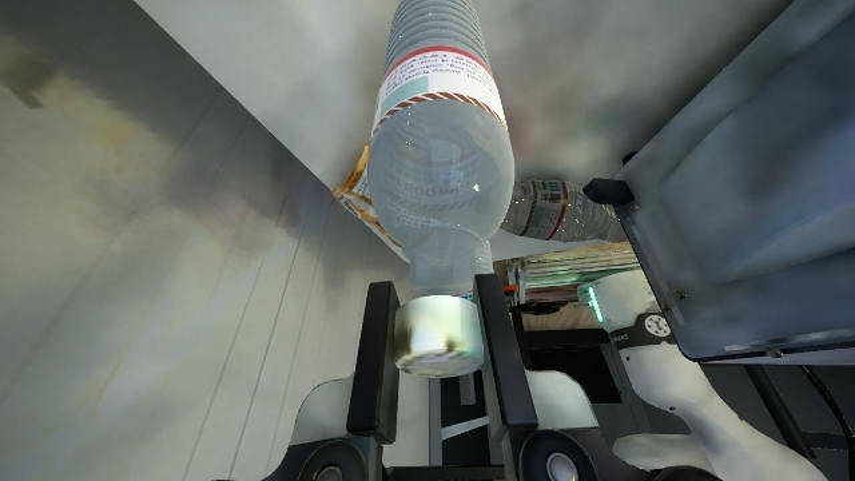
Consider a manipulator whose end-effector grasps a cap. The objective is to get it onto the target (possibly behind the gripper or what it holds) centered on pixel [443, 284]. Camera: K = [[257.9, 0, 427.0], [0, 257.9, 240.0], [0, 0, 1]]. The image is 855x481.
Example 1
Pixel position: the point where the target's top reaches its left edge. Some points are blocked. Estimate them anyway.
(408, 285)

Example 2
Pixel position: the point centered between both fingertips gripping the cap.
(436, 292)

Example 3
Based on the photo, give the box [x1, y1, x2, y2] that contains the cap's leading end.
[395, 295, 481, 335]

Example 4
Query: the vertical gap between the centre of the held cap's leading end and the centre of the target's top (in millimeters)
11.7 mm

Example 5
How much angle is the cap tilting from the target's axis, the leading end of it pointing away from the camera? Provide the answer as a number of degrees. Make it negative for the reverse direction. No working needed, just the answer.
12

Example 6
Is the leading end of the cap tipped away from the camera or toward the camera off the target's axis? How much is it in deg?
Away, 12°

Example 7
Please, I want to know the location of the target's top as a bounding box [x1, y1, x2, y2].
[408, 269, 479, 295]

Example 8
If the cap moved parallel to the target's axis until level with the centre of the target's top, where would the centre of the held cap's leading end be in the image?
(437, 282)

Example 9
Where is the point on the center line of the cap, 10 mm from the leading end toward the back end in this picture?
(439, 350)

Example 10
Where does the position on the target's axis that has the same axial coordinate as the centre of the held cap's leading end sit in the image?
(444, 318)

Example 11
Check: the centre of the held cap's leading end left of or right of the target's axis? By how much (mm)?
Left, 2.2 mm

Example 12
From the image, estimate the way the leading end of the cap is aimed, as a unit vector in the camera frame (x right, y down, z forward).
[-0.01, -0.73, 0.68]
